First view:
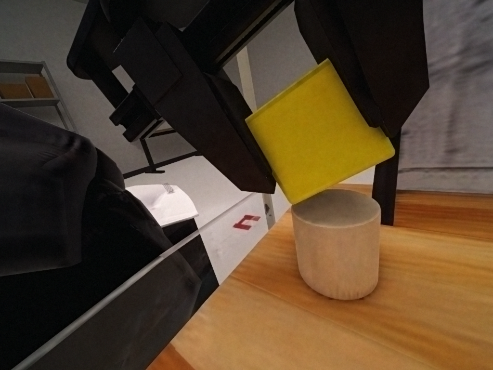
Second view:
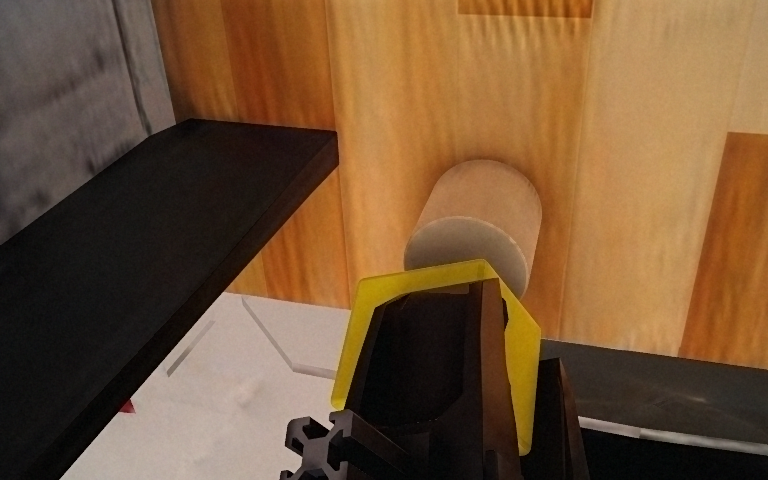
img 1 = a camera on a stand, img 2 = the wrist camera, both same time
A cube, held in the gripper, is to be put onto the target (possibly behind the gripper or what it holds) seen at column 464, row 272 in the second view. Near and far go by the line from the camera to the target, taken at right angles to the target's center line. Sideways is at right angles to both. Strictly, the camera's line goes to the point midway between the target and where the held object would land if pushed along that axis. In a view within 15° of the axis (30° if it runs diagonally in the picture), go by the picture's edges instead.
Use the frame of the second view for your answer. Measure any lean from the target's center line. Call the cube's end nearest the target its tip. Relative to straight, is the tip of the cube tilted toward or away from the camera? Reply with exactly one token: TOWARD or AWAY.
TOWARD
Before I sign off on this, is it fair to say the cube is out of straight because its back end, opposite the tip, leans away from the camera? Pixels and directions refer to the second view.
Yes
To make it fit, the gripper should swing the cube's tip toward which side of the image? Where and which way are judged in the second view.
Right
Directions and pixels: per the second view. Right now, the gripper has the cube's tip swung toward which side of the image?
Left
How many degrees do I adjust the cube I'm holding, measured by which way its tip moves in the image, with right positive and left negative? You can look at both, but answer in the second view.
9°
